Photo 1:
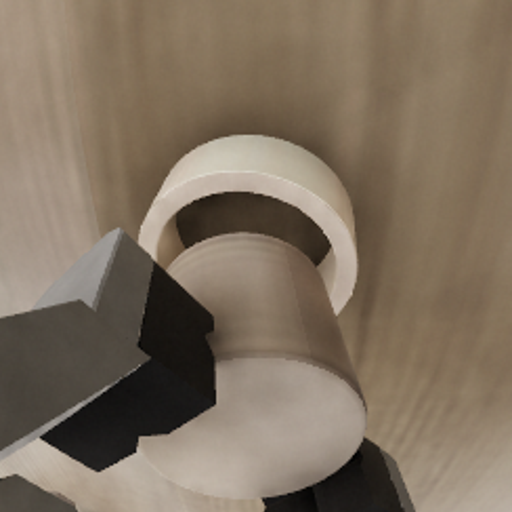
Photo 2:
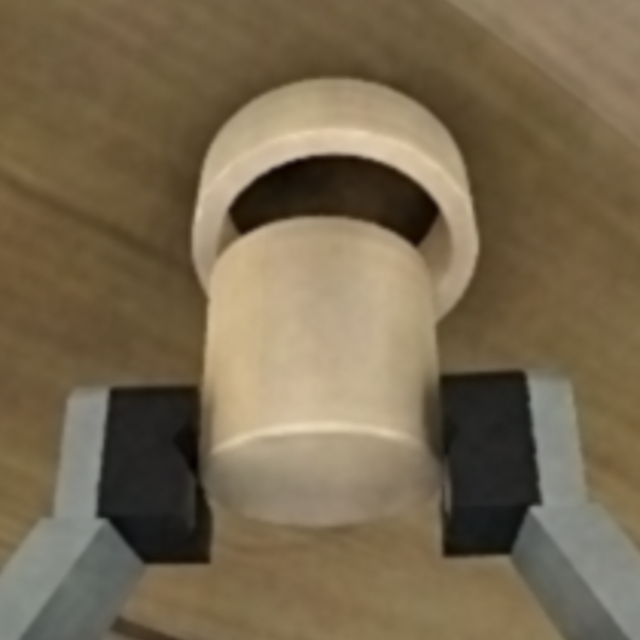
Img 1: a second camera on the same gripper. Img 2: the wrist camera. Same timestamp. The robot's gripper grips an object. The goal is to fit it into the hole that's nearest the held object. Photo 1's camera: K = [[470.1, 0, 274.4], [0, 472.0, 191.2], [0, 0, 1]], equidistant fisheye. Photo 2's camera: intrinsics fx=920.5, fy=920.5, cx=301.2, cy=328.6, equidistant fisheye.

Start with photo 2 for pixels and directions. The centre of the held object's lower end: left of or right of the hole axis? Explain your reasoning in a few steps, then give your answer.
Leading end at (320, 283), hole at (334, 254)
Gap along the axis ≈ 7.2 mm
Pushed straight in, it lands at (320, 249)
Its miss has a component of 13.5 px left
Scale that way ≈ 7.18 px/mm
Offset = 13.5 / 7.18 = 1.9 mm
=> left

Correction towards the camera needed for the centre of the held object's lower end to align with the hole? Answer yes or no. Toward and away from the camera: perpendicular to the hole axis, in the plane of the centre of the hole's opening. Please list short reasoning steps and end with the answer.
Photo 2: leading end at (320, 283), hole at (334, 254)
Photo 1: leading end at (241, 306), hole at (244, 270)
Let g be the gap along the axis, d the offset away from photo 2's camera, and s the offset to the right in photo 2
s ≈ -1.9 mm
In photo 2 it looks 3.9 mm out along the axis: 0.63 g + 0.77 d + 0.01 s = 3.9
In photo 1 it looks 6.1 mm out along the axis: 0.65 g - 0.54 d - 0.53 s = 6.1
Solving: g = 7.2 mm, d = -0.8 mm
=> no

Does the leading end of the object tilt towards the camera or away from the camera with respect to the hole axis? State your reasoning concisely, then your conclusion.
If it were straight, the object would be seen about 41° from end-on
It's seen about 54° from end-on
Its rear end leans 54 - 41 = 13° away from the camera, so its leading end points towards the camera
=> towards

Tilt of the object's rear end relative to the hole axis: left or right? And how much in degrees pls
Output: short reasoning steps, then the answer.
Leading end at (320, 283)
20 mm back along its center line: (321, 417)
If it were straight, that would be at (318, 395)
The difference has a component of 2.5 px right
At about 8.37 px/mm, that's 2.5 / 8.37 = 0.3 mm
Its rear end leans asin(0.3 / 20) = 1° that way, so its leading end points left
=> 1° right

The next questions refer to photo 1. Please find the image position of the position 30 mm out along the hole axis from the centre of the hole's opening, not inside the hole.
(215, 412)

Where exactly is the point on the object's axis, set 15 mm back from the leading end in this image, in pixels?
(246, 367)

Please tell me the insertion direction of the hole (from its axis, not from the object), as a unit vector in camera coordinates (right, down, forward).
[0.08, -0.50, 0.86]

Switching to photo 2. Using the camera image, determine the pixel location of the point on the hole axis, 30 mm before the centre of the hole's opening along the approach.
(334, 418)

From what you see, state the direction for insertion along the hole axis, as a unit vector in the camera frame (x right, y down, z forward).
[0.02, -0.69, 0.72]

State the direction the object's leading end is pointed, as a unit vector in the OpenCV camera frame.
[0.00, -0.84, 0.54]

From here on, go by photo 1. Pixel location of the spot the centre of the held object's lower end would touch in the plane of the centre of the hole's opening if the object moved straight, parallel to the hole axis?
(247, 279)
